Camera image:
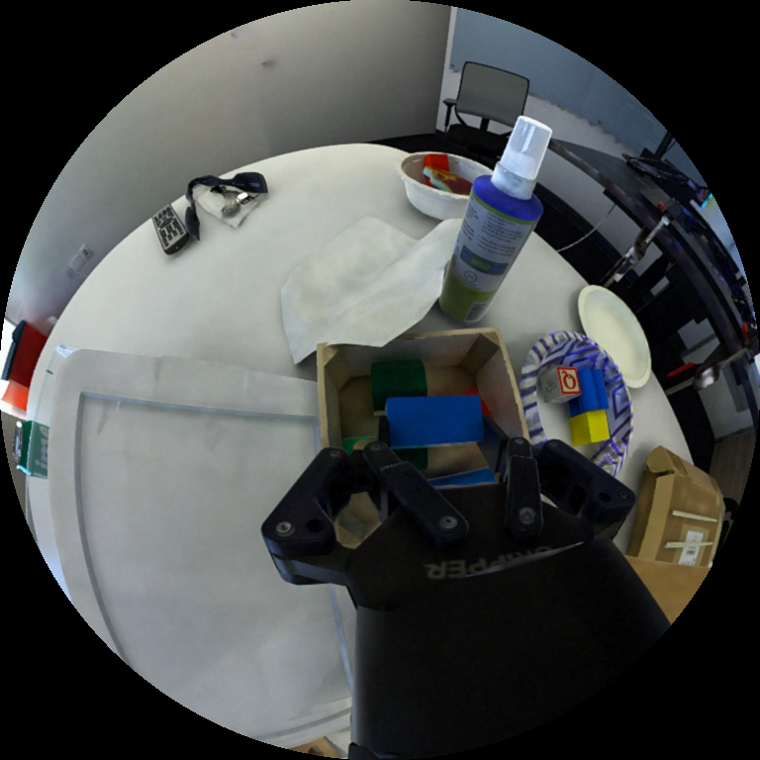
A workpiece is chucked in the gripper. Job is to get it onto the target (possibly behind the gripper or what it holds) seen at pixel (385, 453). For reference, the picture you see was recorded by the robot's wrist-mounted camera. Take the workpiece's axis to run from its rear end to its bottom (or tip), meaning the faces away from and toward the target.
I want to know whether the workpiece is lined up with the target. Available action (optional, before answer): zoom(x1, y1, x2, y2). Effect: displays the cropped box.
zoom(260, 300, 550, 590)
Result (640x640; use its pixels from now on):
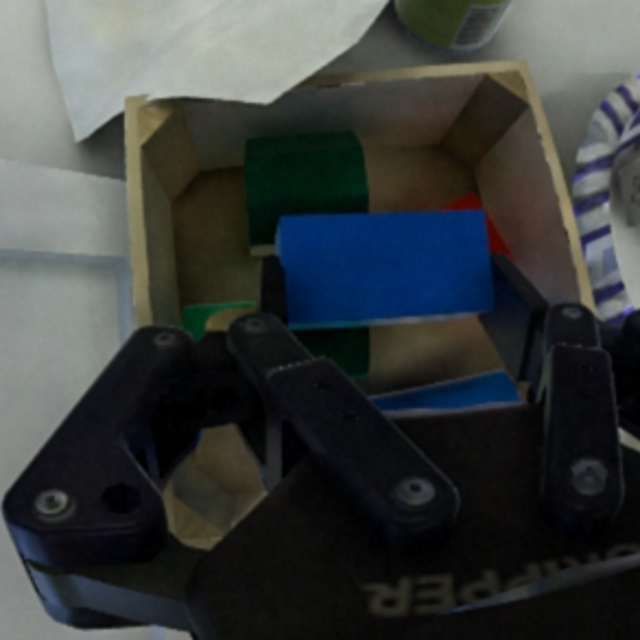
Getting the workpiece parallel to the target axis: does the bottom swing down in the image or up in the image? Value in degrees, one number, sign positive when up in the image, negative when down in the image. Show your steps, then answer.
Bottom at (369, 280)
20 mm back along its center line: (383, 270)
If it were straight, that would be at (382, 268)
The difference has a component of 1.6 px down in the image
At about 3.47 px/mm, that's 1.6 / 3.47 = 0.5 mm
Its rear end leans asin(0.5 / 20) = 1° that way, so its bottom points up in the image
So: -1
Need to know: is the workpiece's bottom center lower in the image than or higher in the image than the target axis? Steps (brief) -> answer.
Bottom at (369, 280), target at (276, 339)
Gap along the axis ≈ 2.1 mm
Pushed straight on, it lands at (368, 281)
Its miss has a component of 57.3 px up in the image
Scale that way ≈ 3.15 px/mm
Offset = 57.3 / 3.15 = 18.2 mm
So: Higher
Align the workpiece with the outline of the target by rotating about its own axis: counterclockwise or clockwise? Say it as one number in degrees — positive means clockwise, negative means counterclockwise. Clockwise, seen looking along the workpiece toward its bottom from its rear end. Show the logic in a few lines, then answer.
Across its bottom, its midline runs from (366, 235) to (372, 325)
Matched to the target, that would run from (363, 236) to (374, 325)
So it's rolled about 3° clockwise
So: -3
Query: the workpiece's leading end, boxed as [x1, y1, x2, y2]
[274, 232, 459, 330]
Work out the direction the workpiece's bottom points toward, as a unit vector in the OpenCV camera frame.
[-0.03, 0.32, 0.95]
